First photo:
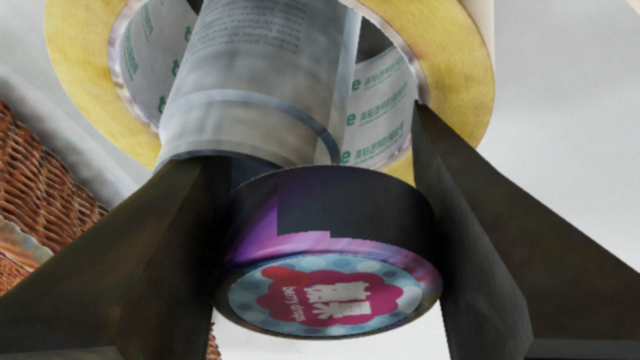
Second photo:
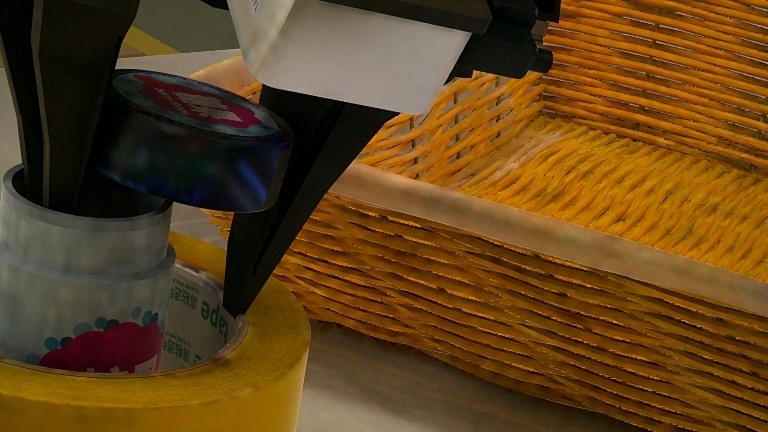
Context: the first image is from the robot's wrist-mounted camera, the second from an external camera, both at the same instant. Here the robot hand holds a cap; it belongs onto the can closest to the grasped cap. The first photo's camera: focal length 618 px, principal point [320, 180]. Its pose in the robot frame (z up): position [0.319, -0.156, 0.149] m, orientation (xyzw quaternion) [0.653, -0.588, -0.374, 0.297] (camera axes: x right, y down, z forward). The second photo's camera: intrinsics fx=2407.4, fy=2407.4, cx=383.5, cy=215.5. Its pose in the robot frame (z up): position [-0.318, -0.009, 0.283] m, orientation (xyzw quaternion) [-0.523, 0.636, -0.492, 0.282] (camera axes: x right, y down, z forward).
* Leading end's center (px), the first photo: [323, 228]
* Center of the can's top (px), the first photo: [237, 201]
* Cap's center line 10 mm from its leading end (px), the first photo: [324, 269]
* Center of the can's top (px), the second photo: [88, 188]
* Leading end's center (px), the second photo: [175, 172]
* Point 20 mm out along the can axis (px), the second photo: [98, 108]
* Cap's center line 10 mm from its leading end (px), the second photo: [187, 132]
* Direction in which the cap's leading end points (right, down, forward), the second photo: [-0.29, 0.92, 0.27]
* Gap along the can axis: 4.6 mm
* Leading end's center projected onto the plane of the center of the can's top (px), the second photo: [173, 190]
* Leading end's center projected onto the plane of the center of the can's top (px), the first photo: [326, 211]

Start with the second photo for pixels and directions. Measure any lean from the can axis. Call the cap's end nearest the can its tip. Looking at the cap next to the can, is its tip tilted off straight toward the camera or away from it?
Its tip is tilted off toward the camera.

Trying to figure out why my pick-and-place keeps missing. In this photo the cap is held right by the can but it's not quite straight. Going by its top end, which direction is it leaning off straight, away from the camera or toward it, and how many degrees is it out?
Away from the camera, 4°

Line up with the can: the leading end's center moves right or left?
Left

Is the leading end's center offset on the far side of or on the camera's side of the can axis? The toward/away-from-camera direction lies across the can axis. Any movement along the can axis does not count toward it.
Far side

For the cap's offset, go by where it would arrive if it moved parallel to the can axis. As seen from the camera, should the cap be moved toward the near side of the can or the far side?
near

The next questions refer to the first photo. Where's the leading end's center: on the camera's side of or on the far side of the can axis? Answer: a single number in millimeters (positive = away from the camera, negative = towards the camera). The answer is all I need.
-3.5

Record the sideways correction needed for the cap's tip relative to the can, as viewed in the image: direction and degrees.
Right, 9°

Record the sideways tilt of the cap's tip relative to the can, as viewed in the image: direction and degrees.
Left, 9°

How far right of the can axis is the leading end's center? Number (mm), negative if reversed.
20.3

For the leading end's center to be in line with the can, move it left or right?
Left
